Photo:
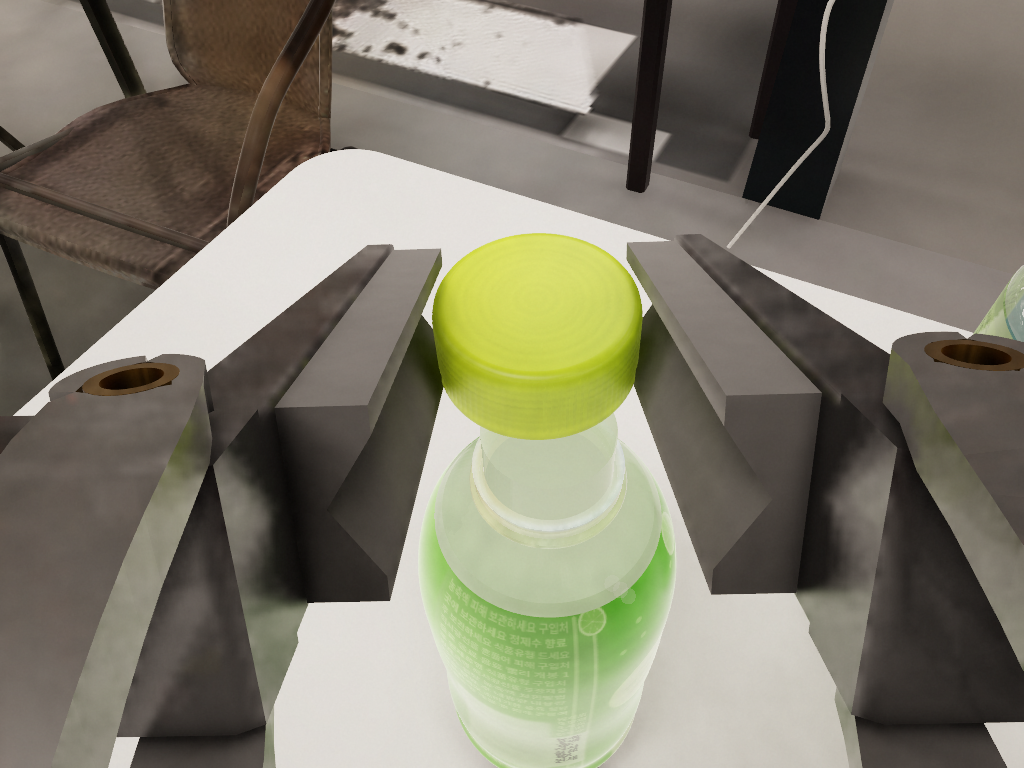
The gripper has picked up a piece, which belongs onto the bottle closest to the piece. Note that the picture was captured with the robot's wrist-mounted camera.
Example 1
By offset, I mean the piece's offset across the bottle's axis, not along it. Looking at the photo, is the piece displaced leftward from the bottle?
Yes
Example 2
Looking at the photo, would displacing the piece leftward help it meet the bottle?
No
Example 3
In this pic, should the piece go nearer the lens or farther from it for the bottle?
Farther
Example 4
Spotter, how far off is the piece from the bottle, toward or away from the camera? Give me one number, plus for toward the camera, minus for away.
+5.4 mm
